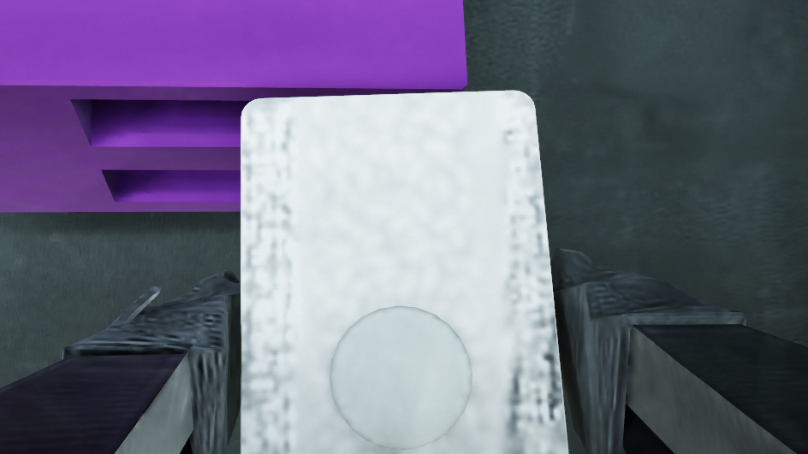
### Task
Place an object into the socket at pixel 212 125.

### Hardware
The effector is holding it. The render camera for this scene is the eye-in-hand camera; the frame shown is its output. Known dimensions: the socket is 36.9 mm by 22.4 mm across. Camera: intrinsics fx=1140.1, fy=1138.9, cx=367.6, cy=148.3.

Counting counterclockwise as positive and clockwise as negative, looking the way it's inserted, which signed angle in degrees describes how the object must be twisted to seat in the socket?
-6.6°
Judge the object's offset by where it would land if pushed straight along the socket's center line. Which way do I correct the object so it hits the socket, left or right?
left
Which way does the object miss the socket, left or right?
right
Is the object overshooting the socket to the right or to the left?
right
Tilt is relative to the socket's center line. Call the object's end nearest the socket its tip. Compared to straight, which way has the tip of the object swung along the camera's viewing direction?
Away from the camera
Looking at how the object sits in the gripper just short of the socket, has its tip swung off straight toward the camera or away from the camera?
Its tip has swung 5.2° away from the camera.
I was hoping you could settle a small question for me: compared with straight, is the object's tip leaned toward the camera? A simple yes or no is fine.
No
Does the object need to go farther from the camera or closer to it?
Farther from the camera, by 13.4 mm.
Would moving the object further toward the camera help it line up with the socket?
No
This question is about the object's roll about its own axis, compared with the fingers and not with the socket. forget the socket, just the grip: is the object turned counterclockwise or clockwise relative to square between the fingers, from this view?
counterclockwise
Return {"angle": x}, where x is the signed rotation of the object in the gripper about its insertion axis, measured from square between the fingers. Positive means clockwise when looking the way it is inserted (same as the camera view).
{"angle": -1.5}
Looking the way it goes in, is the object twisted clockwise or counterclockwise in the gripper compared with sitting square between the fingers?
It's twisted counterclockwise in the gripper.
